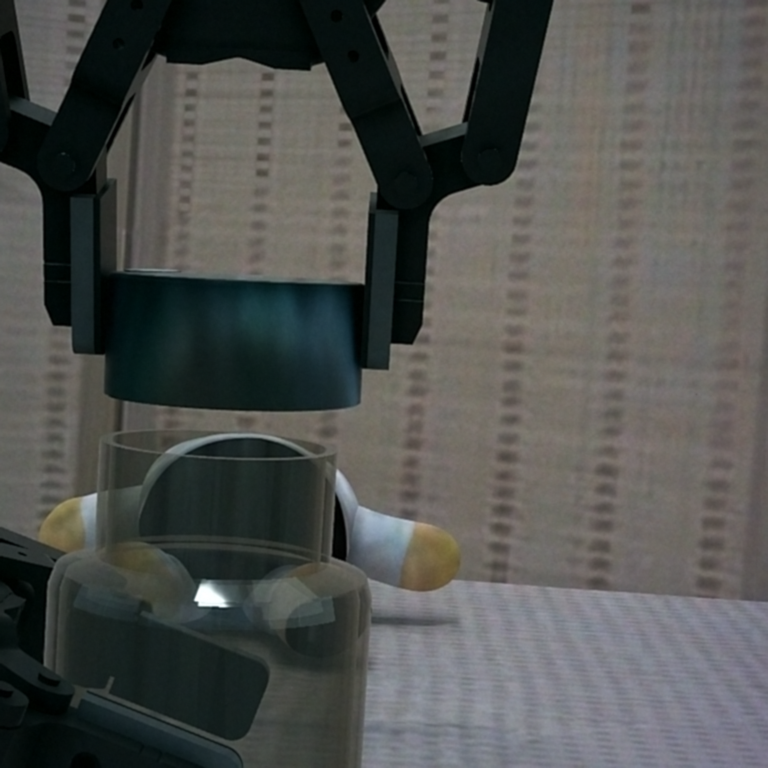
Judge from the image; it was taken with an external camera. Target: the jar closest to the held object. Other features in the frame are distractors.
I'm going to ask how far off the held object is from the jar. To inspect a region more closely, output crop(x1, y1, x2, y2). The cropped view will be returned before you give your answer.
crop(0, 120, 440, 560)
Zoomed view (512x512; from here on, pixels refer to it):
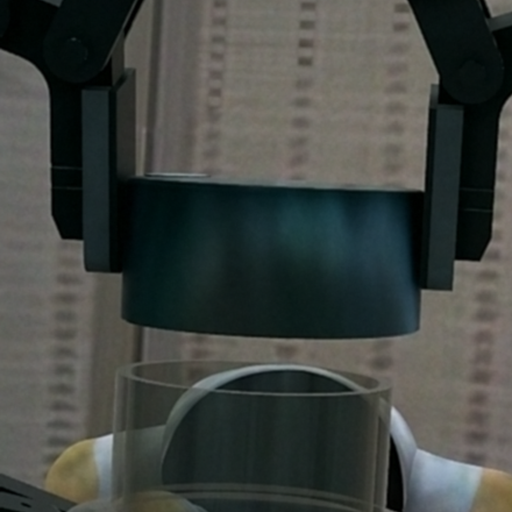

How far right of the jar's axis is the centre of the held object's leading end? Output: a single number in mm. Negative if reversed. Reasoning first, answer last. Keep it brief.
Bottom at [271, 323], jar at [255, 376]
Gap along the axis ≈ 10.7 mm
Pushed straight on, it lands at [268, 376]
Its miss has a component of 12.2 px right
Scale that way ≈ 5.0 px/mm
Offset = 12.2 / 5.0 = 2.4 mm
Answer: 2.4

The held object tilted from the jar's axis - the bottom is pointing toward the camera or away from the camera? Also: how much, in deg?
0 deg

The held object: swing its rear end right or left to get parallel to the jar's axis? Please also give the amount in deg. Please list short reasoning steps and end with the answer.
Bottom at [271, 323]
20 mm back along its center line: [275, 223]
If it were straight, that would be at [276, 223]
The difference has a component of 1.6 px left
At about 5.03 px/mm, that's 1.6 / 5.03 = 0.3 mm
Its rear end leans asin(0.3 / 20) = 1° that way, so its bottom points right
Answer: right, 1 deg
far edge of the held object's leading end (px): [271, 310]
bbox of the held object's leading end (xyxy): [120, 309, 419, 339]
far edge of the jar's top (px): [257, 360]
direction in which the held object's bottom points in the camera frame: [-0.05, 1.00, 0.08]
